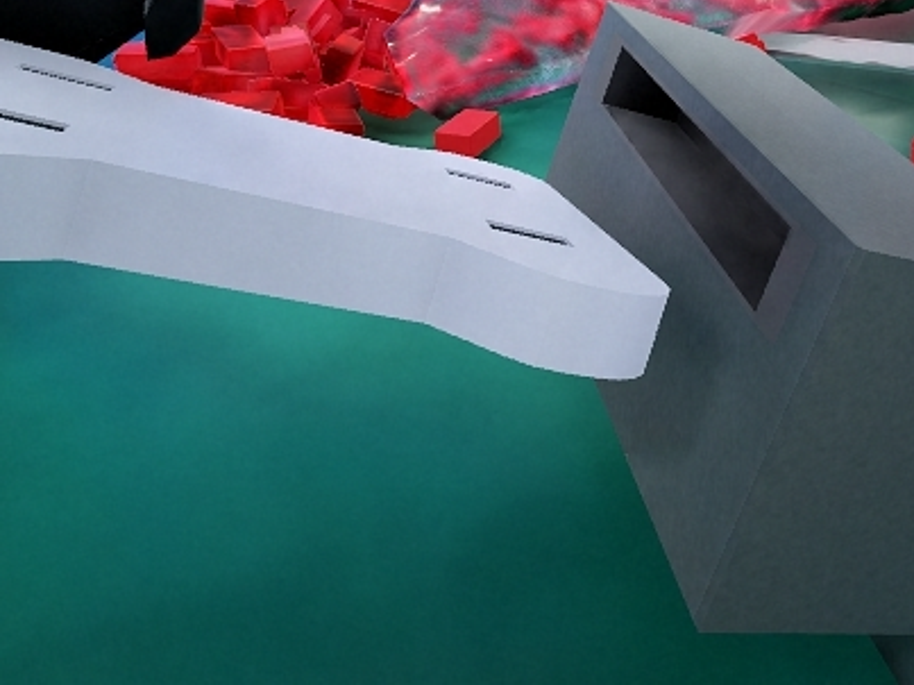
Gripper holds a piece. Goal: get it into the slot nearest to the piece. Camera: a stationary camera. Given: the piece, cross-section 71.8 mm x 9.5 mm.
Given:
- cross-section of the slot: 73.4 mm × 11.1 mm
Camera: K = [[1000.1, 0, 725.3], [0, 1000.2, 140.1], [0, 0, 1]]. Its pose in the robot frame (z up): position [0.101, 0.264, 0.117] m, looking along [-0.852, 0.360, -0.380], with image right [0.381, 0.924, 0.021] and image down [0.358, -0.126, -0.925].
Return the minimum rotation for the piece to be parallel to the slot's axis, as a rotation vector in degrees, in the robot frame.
[2, 0, 1]
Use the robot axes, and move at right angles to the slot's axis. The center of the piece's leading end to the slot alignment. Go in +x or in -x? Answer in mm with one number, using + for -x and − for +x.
5.5
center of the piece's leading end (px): (586, 257)
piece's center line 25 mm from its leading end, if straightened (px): (407, 224)
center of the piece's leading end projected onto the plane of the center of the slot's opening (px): (647, 268)
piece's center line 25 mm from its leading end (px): (408, 218)
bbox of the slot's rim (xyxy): [601, 45, 791, 312]
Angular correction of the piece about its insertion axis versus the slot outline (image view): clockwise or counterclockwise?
clockwise
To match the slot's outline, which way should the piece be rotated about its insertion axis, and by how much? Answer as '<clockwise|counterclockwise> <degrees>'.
clockwise 12
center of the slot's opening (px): (674, 151)
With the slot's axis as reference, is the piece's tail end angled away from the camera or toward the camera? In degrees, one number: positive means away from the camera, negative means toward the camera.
0
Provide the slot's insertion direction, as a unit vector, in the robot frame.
[0.03, 0.93, -0.36]
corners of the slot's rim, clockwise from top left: (622, 45), (791, 227), (755, 312), (601, 103)
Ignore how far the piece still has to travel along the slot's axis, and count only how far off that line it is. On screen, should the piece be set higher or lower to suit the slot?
higher
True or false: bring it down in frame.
False
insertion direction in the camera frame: [0.87, 0.22, 0.44]
